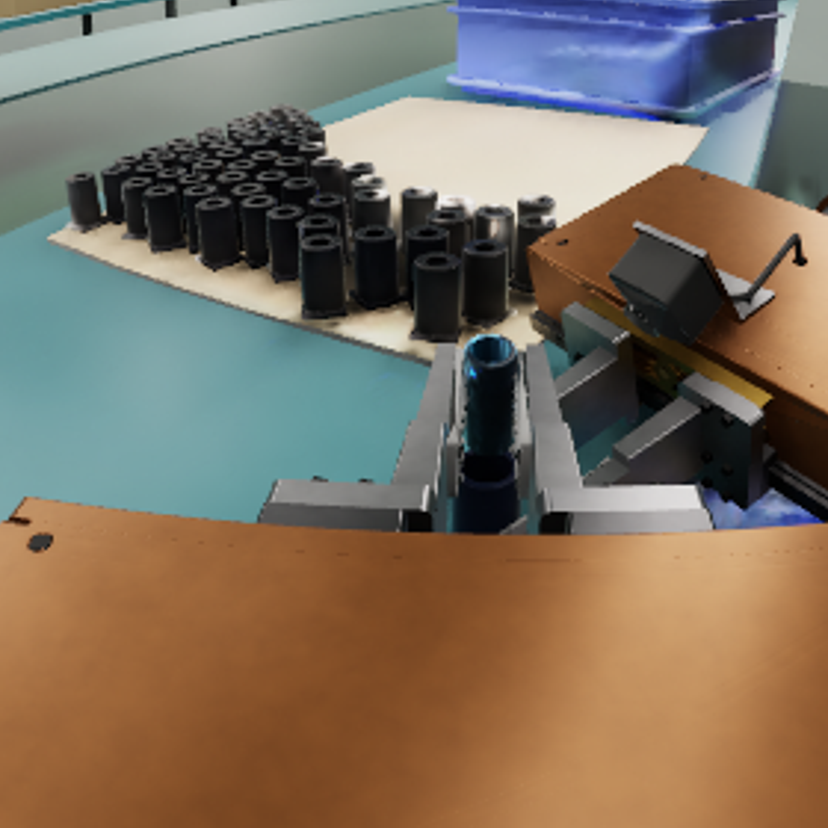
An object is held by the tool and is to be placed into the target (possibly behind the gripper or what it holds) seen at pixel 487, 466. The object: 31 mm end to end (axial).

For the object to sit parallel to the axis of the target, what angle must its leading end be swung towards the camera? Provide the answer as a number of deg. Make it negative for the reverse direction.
11

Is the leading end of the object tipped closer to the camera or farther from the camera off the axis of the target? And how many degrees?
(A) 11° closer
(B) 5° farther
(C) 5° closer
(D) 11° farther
D

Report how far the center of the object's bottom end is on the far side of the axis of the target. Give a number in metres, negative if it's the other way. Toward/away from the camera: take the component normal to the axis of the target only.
0.0001
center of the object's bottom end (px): (489, 439)
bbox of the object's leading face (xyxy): [465, 422, 514, 457]
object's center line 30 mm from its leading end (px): (490, 352)
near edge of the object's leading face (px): (489, 457)
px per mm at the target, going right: 3.8
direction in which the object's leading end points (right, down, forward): [0.02, 0.82, 0.57]
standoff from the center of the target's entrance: 0.0088 m
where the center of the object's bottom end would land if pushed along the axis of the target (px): (489, 466)
